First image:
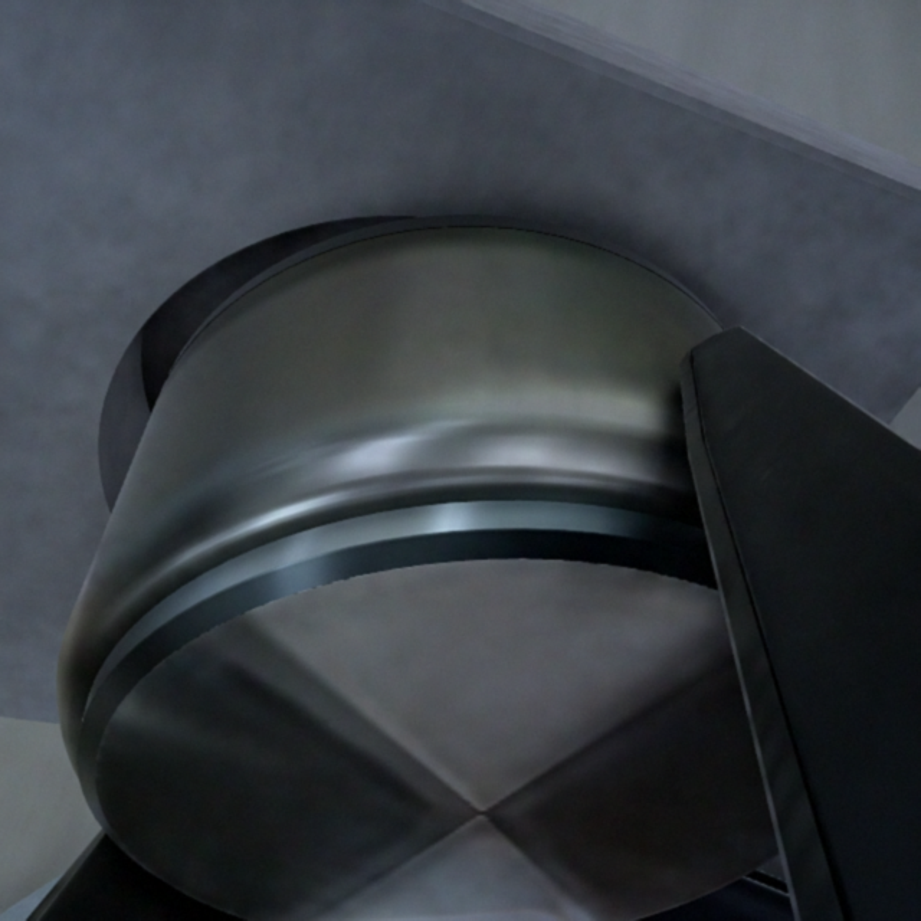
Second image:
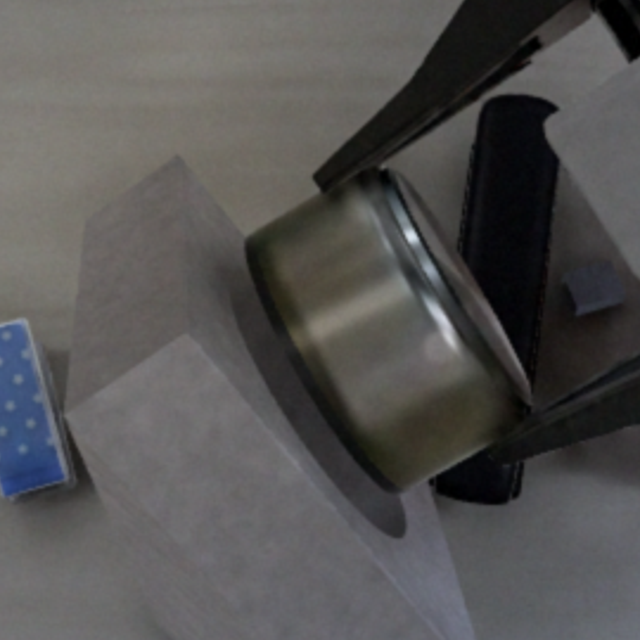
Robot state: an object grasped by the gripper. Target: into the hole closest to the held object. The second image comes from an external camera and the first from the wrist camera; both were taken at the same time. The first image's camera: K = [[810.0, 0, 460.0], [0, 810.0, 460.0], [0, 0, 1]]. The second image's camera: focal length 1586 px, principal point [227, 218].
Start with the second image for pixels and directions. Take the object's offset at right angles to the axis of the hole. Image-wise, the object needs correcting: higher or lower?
Lower

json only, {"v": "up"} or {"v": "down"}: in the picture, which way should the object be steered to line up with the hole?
{"v": "down"}

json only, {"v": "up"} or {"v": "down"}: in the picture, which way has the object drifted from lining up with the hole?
{"v": "up"}

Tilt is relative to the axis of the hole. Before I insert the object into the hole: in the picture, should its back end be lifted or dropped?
Lifted

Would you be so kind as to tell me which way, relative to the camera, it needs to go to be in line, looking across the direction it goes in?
Toward the camera
